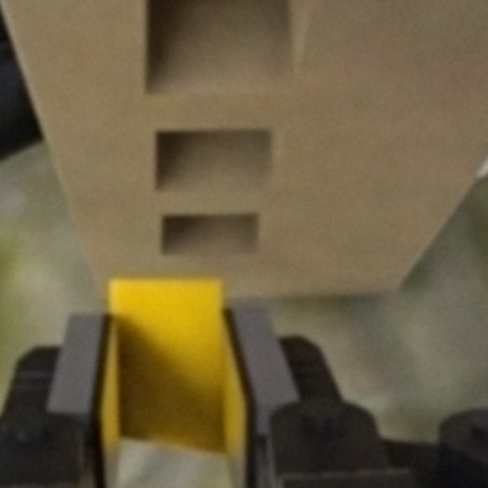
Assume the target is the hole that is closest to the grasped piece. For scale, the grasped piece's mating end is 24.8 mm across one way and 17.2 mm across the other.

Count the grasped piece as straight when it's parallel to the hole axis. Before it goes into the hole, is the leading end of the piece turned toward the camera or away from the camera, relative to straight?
toward
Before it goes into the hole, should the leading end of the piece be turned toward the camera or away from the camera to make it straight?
away
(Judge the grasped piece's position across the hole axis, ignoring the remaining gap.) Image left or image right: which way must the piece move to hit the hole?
Image right
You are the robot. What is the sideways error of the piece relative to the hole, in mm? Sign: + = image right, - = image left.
-8 mm
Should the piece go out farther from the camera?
No
